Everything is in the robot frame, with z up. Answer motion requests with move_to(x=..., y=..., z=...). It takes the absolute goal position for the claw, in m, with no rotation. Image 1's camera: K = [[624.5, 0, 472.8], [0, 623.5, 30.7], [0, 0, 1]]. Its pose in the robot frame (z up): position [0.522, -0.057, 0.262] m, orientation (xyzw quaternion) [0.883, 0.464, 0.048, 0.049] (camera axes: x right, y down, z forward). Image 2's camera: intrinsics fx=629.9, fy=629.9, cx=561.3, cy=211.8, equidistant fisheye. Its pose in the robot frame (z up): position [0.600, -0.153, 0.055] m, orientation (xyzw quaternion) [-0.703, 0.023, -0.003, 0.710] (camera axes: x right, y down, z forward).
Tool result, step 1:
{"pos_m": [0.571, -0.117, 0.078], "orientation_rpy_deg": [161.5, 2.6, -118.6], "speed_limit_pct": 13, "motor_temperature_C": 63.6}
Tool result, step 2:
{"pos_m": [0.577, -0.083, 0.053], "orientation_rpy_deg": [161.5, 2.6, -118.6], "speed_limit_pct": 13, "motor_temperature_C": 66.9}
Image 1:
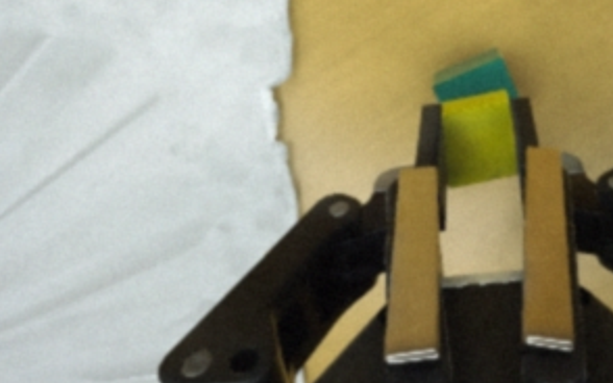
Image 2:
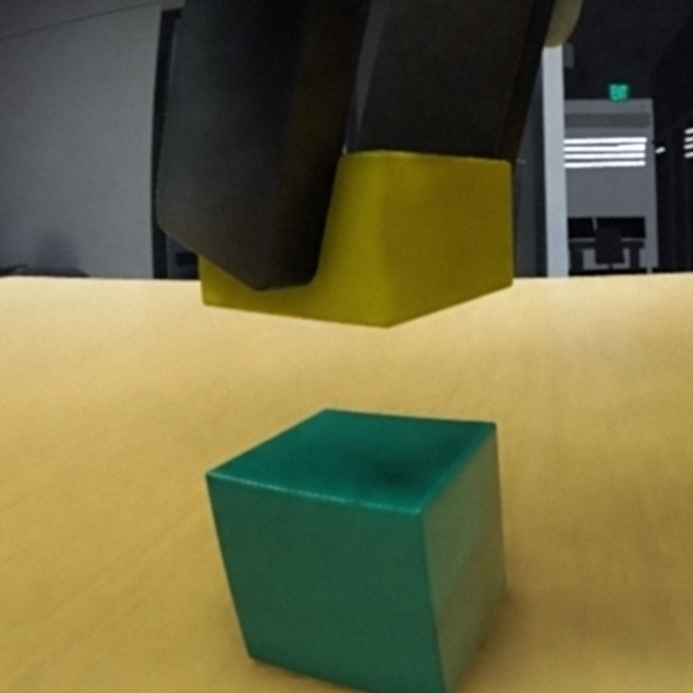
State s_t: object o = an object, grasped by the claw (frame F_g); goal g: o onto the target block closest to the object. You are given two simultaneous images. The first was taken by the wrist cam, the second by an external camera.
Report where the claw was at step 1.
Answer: [0.571, -0.117, 0.078]

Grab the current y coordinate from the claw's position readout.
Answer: -0.083

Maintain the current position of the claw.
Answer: move_to(x=0.577, y=-0.083, z=0.053)

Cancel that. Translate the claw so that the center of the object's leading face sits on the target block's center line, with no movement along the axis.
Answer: move_to(x=0.574, y=-0.079, z=0.053)
